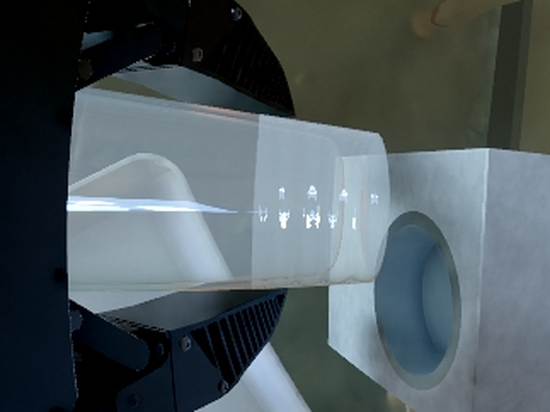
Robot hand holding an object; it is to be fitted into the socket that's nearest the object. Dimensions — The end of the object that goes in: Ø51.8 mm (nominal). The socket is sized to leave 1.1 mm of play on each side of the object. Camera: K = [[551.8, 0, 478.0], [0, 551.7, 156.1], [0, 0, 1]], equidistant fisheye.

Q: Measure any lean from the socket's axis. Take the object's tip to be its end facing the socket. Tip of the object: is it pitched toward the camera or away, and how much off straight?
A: Toward, 12°
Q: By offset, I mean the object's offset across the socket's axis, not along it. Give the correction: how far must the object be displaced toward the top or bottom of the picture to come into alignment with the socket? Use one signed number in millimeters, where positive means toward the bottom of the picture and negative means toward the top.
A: +31.9 mm
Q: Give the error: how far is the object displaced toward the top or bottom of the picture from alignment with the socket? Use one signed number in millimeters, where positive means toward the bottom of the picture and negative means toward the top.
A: -31.9 mm
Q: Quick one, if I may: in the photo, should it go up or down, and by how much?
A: Down, 31.9 mm
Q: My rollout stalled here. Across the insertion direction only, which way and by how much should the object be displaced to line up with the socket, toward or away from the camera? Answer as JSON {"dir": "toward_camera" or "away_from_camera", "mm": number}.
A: {"dir": "away_from_camera", "mm": 7.9}
